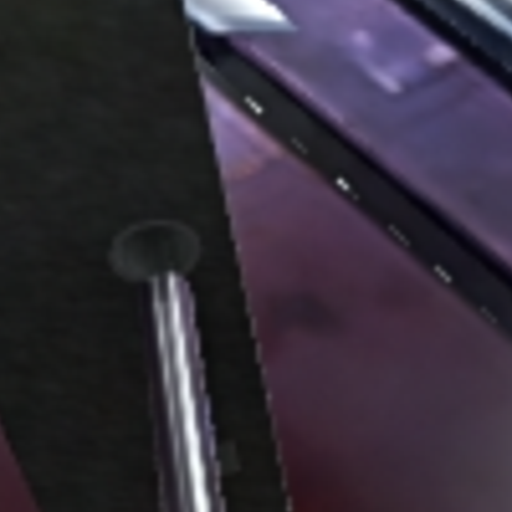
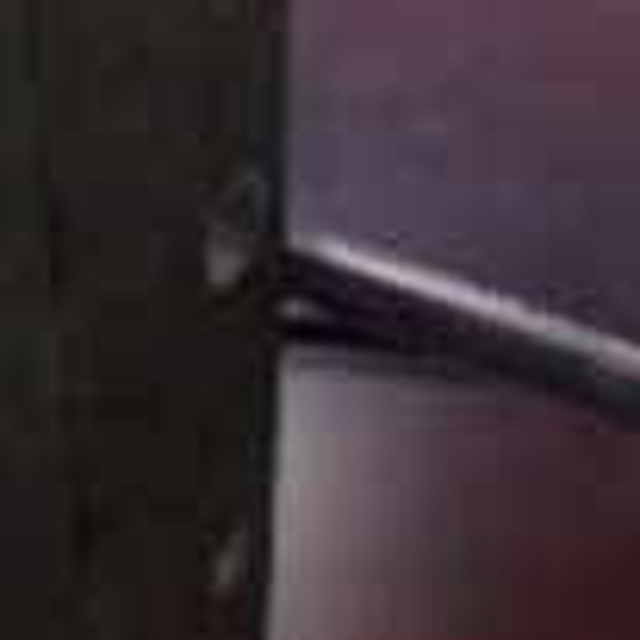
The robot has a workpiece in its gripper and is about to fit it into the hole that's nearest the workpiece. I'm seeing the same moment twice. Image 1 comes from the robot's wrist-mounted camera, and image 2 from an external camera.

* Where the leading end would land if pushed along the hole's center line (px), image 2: [237, 244]
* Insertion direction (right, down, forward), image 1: [-0.14, -0.63, 0.77]
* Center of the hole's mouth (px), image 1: [155, 253]
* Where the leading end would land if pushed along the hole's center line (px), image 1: [158, 261]
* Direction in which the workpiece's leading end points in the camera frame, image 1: [-0.11, -0.60, 0.79]
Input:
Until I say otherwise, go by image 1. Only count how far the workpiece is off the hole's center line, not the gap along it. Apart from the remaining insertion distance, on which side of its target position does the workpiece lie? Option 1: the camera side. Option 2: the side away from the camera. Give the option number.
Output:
2
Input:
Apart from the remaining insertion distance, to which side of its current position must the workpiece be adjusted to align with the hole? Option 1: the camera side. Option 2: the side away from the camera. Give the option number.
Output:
1
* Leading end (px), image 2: [291, 263]
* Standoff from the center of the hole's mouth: 7 mm
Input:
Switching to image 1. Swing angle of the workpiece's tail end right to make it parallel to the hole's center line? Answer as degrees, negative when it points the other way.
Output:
1
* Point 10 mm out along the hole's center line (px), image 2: [318, 259]
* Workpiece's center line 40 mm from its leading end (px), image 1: [199, 494]
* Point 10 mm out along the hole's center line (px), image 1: [164, 298]
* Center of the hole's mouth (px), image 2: [236, 230]
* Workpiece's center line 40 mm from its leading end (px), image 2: [634, 386]
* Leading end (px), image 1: [164, 291]
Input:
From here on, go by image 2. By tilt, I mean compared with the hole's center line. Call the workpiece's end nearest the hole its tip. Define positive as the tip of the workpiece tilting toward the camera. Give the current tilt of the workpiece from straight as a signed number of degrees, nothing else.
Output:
-2
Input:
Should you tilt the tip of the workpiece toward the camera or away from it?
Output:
toward
